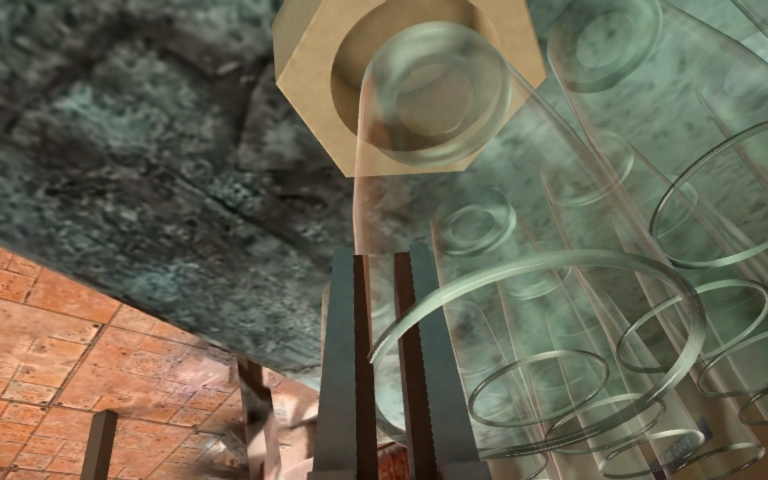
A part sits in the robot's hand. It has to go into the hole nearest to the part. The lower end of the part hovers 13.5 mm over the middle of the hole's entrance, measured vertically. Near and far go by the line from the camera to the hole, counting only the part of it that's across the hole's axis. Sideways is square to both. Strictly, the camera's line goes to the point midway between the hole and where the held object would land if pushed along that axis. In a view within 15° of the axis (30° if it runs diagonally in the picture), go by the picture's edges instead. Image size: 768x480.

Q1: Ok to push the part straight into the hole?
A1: Not yet. Swing the part's tail end 4.7 deg farther from the camera, pivoting on its leading end. Shift the part 0.0027 m left and 0.0028 m farther from the camera. Then push it straight in.

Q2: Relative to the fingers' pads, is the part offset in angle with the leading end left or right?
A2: Left
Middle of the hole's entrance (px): (417, 80)
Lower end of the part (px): (431, 92)
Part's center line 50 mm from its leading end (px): (466, 187)
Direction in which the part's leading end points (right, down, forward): [-0.11, -0.67, 0.73]
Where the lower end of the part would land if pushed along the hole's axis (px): (422, 70)
